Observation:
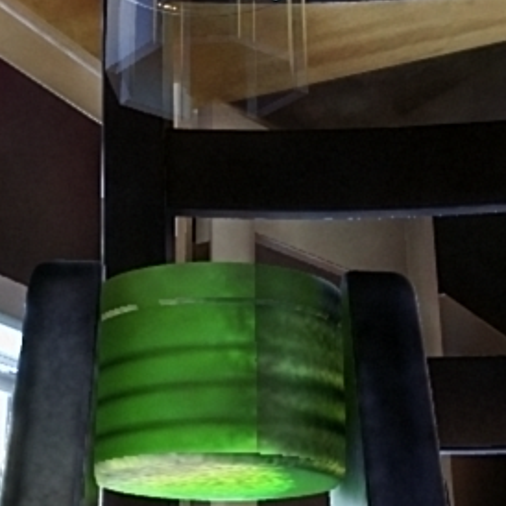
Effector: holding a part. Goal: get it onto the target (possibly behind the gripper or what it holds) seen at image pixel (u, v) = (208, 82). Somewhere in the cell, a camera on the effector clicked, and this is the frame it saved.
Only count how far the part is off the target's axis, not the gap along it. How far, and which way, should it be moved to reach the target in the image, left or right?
0.6 mm left

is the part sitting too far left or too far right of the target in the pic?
too far right

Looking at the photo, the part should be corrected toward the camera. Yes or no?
Yes

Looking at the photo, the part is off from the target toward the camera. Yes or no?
No
